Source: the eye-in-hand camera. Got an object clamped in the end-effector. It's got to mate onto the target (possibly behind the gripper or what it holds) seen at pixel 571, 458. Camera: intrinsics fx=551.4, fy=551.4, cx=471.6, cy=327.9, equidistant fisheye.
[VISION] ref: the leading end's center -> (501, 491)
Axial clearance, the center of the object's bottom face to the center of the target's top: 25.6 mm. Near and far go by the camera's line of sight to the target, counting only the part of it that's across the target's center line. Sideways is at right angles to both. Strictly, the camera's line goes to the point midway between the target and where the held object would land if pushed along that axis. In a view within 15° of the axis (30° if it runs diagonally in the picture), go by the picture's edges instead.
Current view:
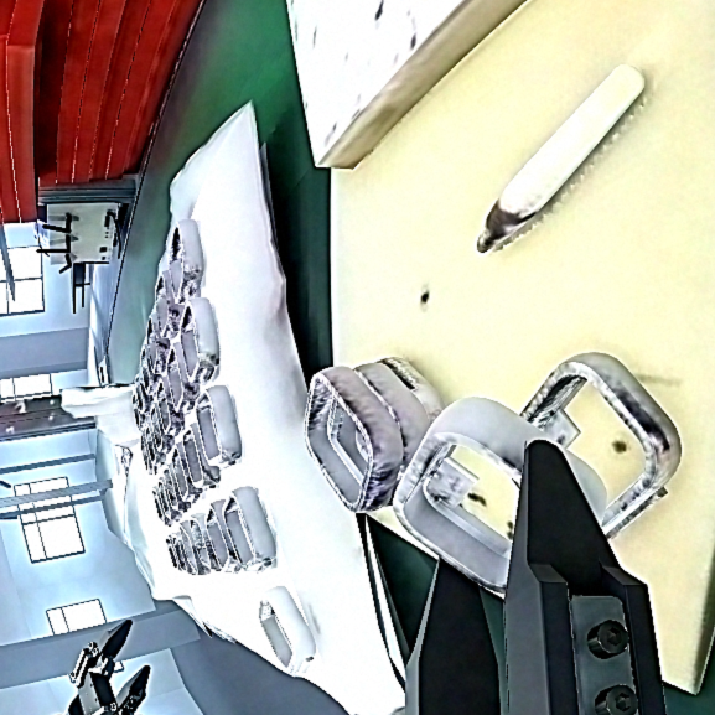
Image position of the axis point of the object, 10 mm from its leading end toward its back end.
(482, 519)
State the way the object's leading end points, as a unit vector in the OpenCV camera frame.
[0.47, -0.46, 0.75]
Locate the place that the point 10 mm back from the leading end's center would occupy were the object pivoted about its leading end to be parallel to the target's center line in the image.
(470, 503)
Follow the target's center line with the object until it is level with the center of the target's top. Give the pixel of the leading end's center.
(567, 462)
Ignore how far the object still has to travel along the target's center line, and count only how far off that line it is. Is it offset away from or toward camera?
Away
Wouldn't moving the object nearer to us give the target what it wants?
Yes
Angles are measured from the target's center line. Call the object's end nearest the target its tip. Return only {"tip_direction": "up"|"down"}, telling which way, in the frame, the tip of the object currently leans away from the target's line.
{"tip_direction": "up"}
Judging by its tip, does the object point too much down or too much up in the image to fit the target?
up
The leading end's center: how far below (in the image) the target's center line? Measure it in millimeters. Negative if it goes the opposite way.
1
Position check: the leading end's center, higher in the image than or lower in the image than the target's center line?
Lower
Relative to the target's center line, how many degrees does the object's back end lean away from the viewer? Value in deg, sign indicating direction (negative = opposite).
-2
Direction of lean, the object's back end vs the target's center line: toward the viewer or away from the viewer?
Toward
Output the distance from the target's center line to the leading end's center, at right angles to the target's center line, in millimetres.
2 mm
